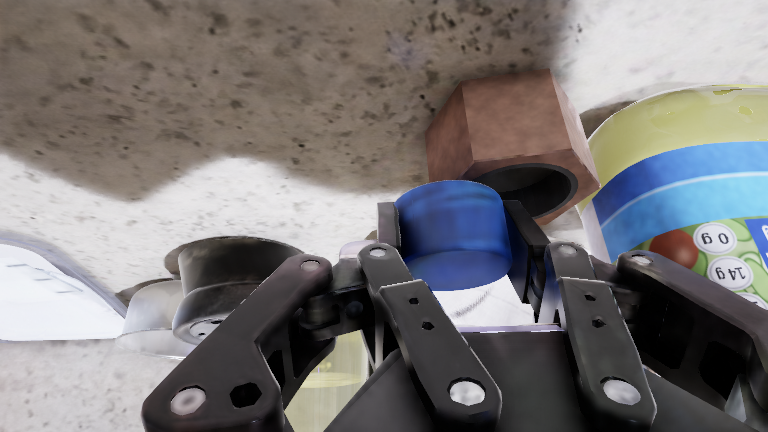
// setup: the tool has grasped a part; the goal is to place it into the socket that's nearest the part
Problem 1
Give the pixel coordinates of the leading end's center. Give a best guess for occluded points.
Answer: (445, 208)
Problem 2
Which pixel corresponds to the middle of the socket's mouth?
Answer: (514, 197)
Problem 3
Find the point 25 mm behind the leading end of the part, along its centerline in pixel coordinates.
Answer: (451, 269)
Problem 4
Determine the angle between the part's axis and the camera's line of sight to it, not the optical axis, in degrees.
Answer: 61.5 degrees
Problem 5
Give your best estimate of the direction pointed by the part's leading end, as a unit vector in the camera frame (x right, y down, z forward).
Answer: [-0.02, -0.88, 0.47]
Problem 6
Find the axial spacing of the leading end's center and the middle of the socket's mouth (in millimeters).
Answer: 7 mm
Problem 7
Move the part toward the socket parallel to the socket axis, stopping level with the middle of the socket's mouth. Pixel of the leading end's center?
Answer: (443, 191)
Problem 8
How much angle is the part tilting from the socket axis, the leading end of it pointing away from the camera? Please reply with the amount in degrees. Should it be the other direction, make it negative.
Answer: -0.2
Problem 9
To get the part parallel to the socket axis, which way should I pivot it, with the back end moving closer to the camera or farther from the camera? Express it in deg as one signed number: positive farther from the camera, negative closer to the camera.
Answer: -0.2
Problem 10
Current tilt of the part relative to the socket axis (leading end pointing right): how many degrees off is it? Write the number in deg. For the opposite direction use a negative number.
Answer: 0.7
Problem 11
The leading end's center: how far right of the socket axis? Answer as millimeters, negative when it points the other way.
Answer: -27
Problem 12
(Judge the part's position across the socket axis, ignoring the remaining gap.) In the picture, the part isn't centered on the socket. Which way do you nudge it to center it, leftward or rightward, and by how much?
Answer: Rightward, 27 mm
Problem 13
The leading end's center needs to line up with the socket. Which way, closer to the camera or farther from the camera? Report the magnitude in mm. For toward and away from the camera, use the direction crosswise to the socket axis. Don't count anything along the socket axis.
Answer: Farther, 14 mm
